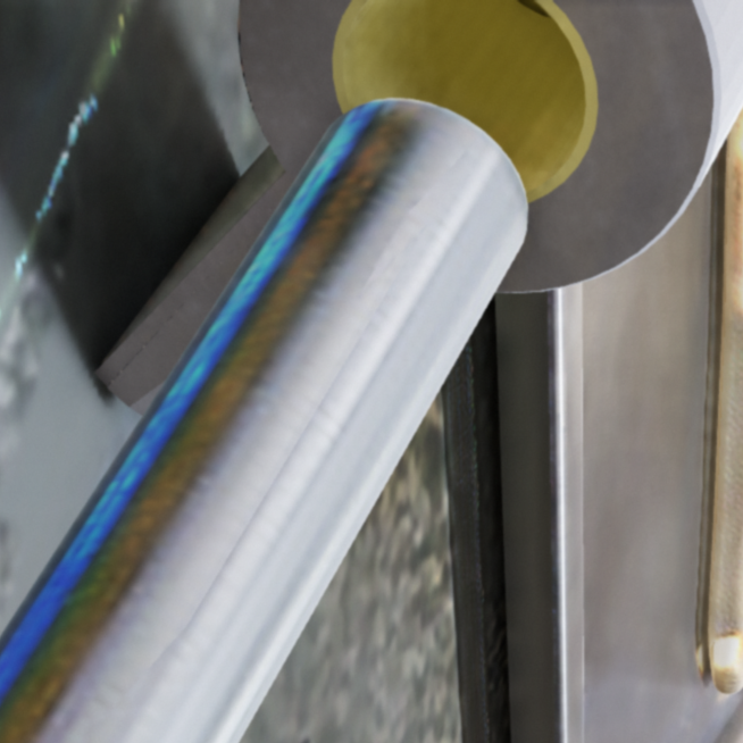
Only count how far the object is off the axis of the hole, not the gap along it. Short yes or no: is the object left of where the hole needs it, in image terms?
No
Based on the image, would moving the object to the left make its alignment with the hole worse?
No
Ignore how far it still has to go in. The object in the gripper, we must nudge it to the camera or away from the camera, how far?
Away from the camera, 4.0 mm.
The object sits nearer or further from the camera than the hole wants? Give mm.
Nearer, 4.0 mm.
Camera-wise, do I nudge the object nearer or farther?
farther
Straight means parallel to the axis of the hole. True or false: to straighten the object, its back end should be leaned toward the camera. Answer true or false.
true
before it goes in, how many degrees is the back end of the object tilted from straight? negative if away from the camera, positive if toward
-6.1°
